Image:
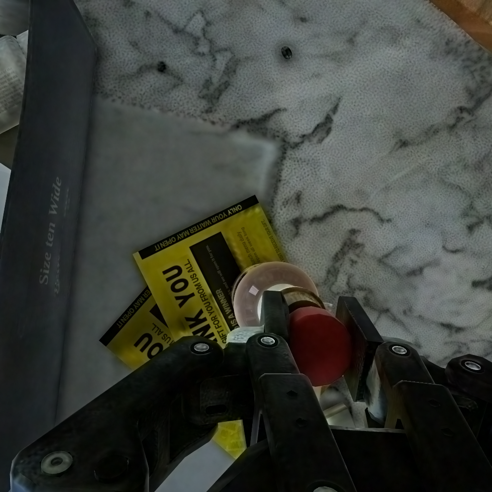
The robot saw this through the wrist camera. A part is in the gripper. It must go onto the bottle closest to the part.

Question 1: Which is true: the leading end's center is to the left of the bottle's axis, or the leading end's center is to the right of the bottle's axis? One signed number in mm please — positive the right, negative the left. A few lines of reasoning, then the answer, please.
Leading end at [309, 338], bottle at [303, 324]
Gap along the axis ≈ 5.1 mm
Pushed straight on, it lands at [306, 336]
Its miss has a component of 3.0 px to the right
Scale that way ≈ 2.68 px/mm
Offset = 3.0 / 2.68 = 1.1 mm
Answer: 1.1

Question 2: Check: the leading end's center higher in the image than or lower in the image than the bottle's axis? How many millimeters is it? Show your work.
Leading end at [309, 338], bottle at [303, 324]
Gap along the axis ≈ 5.1 mm
Pushed straight on, it lands at [306, 336]
Its miss has a component of 12.0 px toward the bottom of the picture
Scale that way ≈ 2.72 px/mm
Offset = 12.0 / 2.72 = 4.4 mm
Answer: lower, 4.4 mm

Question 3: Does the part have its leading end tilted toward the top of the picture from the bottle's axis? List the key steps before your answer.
Leading end at [309, 338]
10 mm back along its center line: [314, 346]
If it were straight, that would be at [315, 343]
The difference has a component of 3.3 px toward the bottom of the picture
At about 3.0 px/mm, that's 3.3 / 3.0 = 1.1 mm
Its tail end leans asin(1.1 / 10) = 6° that way, so its leading end points toward the top of the picture
Answer: yes

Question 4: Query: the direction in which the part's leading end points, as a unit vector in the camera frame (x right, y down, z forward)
[-0.03, -0.06, 1.00]
